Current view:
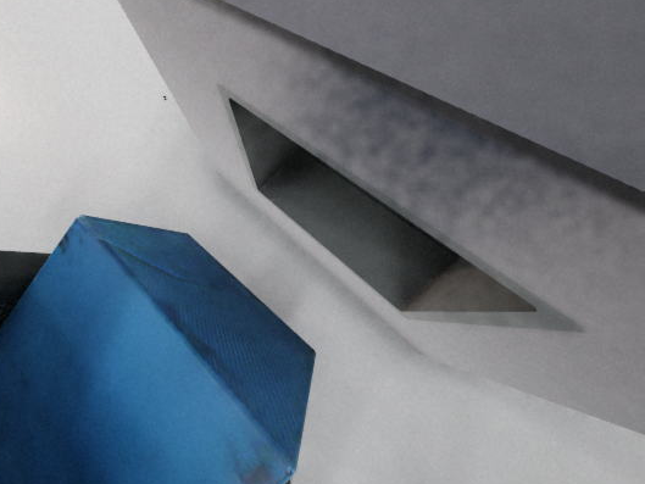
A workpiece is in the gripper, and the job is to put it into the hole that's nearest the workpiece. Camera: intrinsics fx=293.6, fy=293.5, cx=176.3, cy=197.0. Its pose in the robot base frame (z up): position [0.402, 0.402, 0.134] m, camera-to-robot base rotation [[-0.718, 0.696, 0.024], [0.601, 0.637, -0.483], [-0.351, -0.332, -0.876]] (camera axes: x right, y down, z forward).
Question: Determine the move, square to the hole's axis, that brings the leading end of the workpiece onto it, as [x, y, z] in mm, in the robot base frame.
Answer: [0.0, 4.6, -3.6]
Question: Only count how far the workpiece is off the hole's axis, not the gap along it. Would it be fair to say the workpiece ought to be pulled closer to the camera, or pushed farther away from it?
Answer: pushed
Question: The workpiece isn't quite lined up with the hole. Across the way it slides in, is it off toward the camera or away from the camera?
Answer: toward
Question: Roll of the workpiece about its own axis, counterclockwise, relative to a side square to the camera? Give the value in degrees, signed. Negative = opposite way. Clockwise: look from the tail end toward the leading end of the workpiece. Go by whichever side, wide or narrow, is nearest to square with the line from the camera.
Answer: 11
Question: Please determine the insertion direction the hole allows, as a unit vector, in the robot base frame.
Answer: [-1.00, 0.00, 0.00]
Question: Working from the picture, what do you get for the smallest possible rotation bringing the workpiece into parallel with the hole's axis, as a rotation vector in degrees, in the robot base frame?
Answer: [0, -11, -5]
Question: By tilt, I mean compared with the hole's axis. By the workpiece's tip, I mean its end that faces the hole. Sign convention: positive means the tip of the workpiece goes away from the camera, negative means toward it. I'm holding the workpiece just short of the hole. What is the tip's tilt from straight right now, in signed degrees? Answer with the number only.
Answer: -10
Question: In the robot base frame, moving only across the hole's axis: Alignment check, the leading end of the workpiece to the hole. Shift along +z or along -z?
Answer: -z
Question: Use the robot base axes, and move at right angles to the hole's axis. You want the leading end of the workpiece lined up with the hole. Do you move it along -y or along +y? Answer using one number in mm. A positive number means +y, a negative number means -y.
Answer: 4.6
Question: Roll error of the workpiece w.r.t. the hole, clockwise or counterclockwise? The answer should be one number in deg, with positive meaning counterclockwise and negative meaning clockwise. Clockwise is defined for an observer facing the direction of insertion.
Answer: -2
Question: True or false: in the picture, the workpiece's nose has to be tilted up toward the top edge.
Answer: False
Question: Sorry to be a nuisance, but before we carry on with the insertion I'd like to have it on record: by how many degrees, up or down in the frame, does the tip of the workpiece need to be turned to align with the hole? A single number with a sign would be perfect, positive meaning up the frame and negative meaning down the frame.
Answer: -6°
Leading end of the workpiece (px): [215, 292]
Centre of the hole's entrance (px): [326, 219]
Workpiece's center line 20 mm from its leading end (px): [164, 355]
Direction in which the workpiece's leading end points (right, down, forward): [0.59, -0.80, -0.15]
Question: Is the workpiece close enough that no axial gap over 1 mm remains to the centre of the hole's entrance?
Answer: No
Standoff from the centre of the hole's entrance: 29.7 mm
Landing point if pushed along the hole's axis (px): [311, 201]
